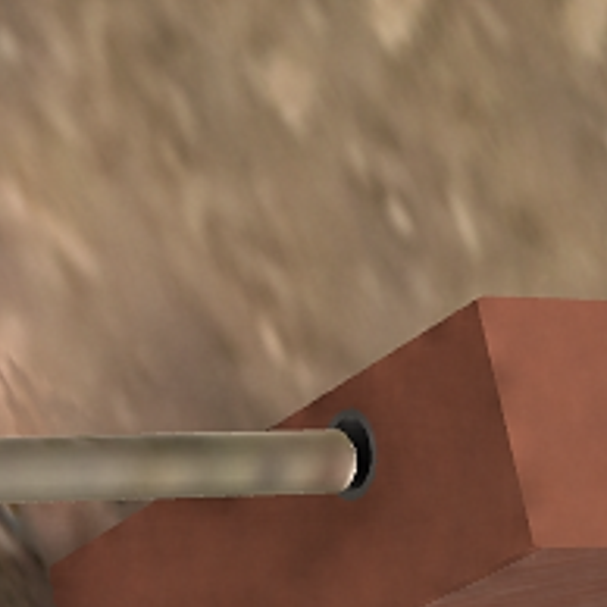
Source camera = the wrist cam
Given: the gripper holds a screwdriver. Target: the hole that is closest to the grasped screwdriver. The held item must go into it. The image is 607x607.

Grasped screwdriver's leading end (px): (344, 461)
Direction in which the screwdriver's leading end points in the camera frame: [0.92, -0.01, 0.39]
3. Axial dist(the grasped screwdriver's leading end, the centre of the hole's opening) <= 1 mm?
No
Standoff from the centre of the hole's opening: 5.3 mm
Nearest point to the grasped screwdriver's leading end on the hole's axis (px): (302, 454)
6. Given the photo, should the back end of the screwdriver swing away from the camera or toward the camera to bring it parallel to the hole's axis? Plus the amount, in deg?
Toward, 4°
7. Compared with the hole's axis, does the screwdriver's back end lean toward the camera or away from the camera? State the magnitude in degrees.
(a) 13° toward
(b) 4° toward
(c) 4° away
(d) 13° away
c
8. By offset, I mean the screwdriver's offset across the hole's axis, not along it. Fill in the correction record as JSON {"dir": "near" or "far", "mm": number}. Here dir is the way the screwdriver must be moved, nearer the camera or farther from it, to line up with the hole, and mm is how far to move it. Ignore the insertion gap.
{"dir": "far", "mm": 6.1}
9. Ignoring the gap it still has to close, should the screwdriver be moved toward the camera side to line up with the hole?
No
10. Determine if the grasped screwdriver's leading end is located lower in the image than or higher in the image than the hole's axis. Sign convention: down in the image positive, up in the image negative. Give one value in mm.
0.7
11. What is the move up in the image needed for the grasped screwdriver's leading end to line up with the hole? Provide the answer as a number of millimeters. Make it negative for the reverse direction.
0.7
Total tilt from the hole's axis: 4°
